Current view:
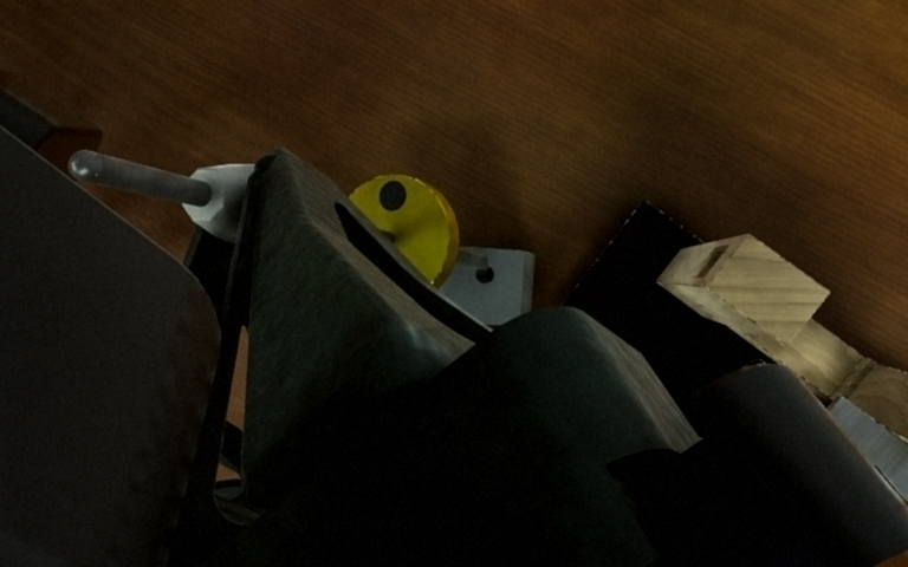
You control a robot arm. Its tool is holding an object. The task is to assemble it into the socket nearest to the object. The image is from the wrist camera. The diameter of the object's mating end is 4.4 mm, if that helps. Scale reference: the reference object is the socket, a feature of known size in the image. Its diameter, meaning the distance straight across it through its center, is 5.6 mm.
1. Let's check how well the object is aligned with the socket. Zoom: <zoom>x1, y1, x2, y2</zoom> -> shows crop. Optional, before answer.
<zoom>420, 210, 540, 330</zoom>
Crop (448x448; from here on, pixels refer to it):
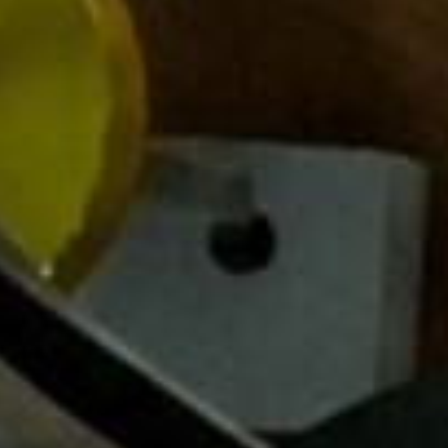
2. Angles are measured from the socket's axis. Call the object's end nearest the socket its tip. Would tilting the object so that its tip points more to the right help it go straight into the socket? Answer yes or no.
no
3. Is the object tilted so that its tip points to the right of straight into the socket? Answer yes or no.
yes
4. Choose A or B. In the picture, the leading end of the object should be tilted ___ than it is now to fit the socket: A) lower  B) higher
B
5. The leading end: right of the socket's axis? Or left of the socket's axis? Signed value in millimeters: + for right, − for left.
0.5
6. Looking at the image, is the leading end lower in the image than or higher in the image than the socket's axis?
higher
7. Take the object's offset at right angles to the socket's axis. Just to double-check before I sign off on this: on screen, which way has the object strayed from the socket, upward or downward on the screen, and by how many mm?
Upward, 3.5 mm
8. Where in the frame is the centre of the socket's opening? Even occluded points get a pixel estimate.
[241, 241]
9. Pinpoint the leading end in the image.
[245, 198]
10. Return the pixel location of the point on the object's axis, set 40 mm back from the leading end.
[44, 149]
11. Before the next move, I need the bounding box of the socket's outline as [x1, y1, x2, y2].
[207, 206, 275, 275]
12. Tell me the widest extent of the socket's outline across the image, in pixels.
69 px
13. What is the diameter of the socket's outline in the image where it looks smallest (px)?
67 px
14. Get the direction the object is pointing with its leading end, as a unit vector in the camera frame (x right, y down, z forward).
[0.38, 0.06, 0.92]
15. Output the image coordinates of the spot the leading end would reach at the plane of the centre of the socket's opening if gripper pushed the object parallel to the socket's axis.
[247, 198]
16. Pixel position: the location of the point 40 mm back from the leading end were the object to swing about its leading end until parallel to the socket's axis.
[175, 190]
